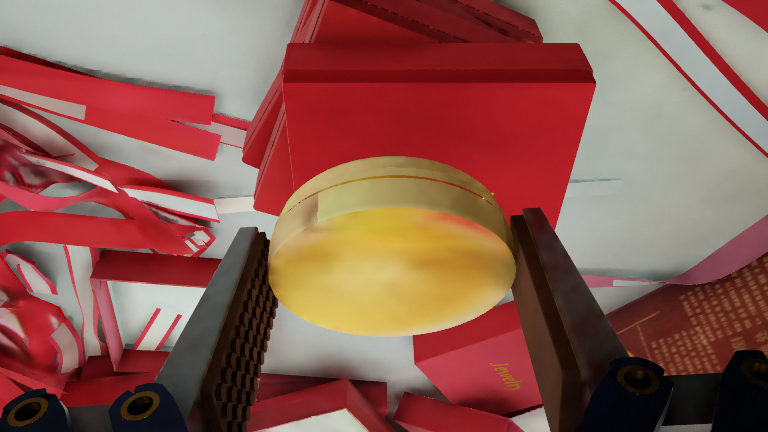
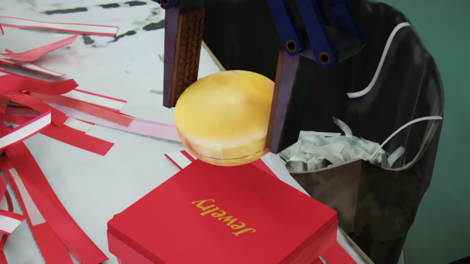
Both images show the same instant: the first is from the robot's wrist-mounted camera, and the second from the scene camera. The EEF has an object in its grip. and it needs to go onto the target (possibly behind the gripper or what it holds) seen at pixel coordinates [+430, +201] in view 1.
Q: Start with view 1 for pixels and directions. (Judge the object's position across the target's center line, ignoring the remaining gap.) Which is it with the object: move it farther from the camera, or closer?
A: Move it farther from the camera, 26.6 mm.
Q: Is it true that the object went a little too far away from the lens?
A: No
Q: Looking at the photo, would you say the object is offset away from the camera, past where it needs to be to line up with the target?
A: No
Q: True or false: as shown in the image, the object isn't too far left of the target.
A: False
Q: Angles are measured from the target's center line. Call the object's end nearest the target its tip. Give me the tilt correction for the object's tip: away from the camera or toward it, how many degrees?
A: Away from the camera, 10°
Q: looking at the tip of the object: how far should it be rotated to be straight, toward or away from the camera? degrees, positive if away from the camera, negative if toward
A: +10°
